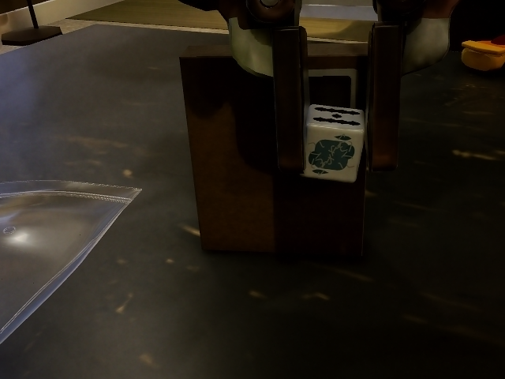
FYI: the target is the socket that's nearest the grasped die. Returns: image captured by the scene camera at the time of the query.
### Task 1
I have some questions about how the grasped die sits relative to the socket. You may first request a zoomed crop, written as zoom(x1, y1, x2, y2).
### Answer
zoom(250, 50, 420, 220)
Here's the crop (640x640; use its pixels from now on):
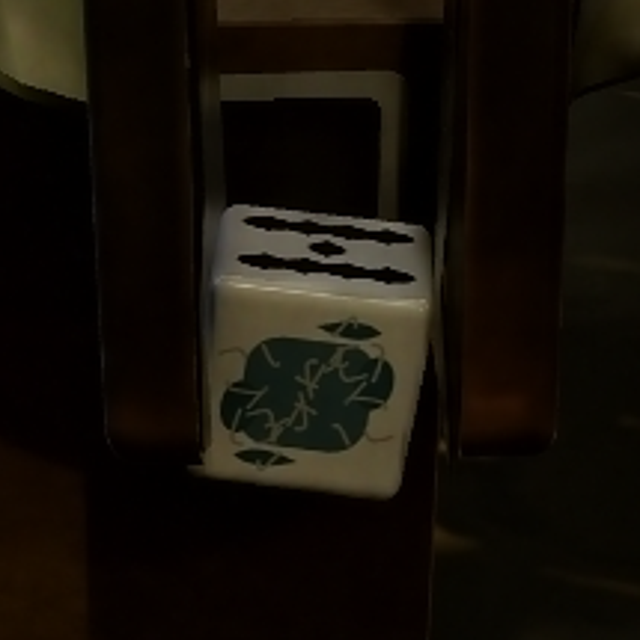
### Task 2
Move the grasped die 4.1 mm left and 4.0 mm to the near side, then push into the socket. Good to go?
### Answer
No. Turn the grasped die 8° counterclockwise, as seen from its rear end. Then make that move, and slide it straight in.
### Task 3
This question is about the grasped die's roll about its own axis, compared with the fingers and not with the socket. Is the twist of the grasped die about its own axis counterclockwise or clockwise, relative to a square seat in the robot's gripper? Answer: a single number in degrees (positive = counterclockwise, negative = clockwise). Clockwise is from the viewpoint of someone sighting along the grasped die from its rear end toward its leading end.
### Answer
-10
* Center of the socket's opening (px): (265, 208)
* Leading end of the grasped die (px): (311, 307)
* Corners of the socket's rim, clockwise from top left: (151, 98), (382, 97), (375, 315), (156, 313)
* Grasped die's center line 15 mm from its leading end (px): (308, 392)
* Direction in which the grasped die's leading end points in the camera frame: [0.14, -0.48, 0.86]
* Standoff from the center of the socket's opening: 9.9 mm
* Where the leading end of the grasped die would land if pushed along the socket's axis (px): (314, 258)
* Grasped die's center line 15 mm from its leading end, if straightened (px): (306, 392)
